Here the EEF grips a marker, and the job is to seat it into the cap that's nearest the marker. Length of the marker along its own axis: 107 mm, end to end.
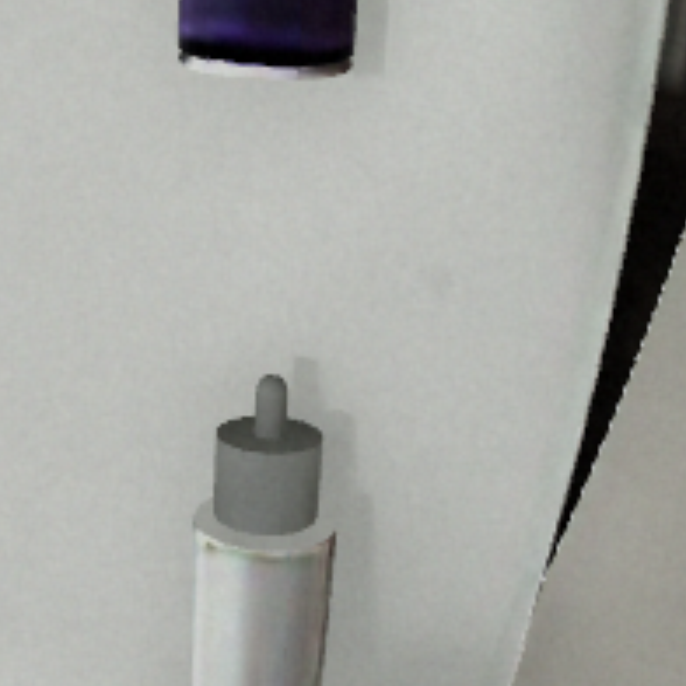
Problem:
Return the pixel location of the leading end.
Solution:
[272, 374]
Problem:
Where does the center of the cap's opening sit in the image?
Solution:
[265, 60]
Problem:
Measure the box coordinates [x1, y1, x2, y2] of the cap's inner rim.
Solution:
[193, 46, 337, 76]
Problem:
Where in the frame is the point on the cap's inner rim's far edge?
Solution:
[266, 47]
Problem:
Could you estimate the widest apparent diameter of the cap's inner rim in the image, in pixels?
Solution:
144
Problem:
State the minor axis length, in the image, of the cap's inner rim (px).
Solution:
29
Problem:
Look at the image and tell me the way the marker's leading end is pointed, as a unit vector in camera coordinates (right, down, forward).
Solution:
[0.05, -0.96, -0.26]
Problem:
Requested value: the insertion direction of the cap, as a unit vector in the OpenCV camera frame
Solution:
[0.05, -0.88, -0.47]
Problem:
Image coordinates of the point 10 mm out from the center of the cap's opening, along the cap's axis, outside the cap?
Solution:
[259, 187]
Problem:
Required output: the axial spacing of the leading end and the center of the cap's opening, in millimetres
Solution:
26
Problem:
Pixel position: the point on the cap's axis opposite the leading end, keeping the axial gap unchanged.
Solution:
[251, 372]
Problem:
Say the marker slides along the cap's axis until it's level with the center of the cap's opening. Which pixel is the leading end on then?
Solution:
[289, 62]
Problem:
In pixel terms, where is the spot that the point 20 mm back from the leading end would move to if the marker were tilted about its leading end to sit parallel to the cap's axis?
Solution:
[262, 555]
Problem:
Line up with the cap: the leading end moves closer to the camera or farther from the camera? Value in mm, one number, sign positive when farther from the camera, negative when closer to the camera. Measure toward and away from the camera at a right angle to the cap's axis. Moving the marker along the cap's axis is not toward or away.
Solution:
0
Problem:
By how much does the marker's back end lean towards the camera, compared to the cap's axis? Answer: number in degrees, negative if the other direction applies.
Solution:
13.1
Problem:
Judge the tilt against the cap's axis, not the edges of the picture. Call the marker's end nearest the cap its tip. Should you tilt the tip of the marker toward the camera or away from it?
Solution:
toward
